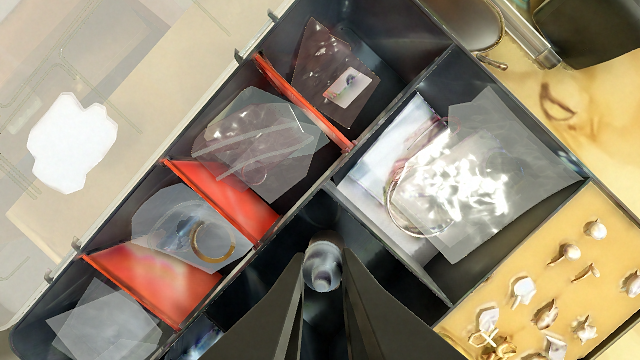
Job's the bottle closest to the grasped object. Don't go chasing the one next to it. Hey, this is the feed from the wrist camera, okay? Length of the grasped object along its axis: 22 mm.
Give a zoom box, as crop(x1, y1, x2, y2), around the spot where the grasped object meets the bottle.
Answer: crop(250, 180, 380, 310)
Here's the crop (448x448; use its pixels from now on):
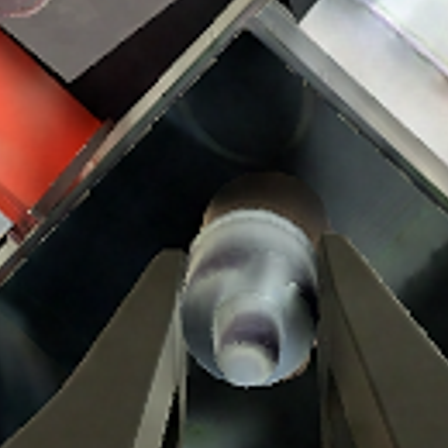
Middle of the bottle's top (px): (266, 337)
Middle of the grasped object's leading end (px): (253, 274)
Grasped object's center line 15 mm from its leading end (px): (250, 329)
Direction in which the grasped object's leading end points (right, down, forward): [0.04, -0.09, 1.00]
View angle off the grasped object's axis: 22°
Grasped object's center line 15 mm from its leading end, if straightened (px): (250, 330)
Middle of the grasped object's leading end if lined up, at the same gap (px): (266, 347)
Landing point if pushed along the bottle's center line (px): (254, 266)

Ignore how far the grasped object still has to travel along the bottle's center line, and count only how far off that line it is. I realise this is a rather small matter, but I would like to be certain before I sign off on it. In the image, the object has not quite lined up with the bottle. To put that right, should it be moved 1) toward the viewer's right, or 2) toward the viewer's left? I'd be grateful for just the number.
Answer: 1

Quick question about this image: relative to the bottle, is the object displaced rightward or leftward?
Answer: It's displaced leftward.

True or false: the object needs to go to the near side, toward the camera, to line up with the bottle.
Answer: False
